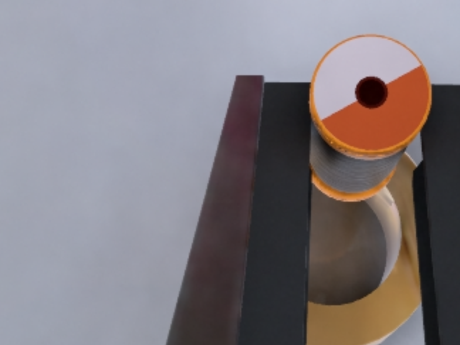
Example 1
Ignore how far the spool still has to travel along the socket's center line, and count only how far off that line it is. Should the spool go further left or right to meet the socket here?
left
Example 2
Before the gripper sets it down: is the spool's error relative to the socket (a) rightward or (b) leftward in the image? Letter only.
a
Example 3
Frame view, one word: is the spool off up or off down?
up
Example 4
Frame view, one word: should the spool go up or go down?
down
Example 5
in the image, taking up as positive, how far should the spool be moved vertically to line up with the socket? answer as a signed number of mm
-12.4 mm
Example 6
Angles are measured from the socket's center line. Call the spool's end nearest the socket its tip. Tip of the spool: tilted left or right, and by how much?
Right by 3°
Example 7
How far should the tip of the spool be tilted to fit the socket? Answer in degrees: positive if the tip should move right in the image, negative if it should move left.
-3°
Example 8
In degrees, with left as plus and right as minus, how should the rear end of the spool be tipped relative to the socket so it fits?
-3°
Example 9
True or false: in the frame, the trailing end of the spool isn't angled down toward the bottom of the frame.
False
